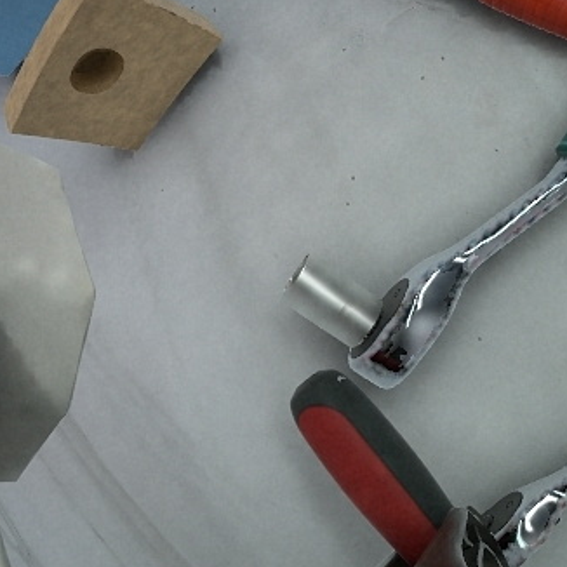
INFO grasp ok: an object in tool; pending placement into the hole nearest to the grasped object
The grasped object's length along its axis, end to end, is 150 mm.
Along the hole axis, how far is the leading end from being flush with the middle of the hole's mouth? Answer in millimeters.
130.6 mm
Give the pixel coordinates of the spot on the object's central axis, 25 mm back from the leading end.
[369, 463]
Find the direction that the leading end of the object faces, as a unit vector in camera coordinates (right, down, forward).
[-0.59, -0.80, 0.08]
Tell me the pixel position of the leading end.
[308, 379]
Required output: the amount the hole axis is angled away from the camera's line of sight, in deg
38°
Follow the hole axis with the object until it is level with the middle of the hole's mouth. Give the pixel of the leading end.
[113, 61]
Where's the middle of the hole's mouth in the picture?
[97, 71]
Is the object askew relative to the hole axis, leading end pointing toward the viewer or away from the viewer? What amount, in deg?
toward, 1°
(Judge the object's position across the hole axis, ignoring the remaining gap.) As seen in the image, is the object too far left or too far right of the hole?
Too far right
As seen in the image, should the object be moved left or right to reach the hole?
Left
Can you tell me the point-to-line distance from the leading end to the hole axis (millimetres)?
6.9 mm
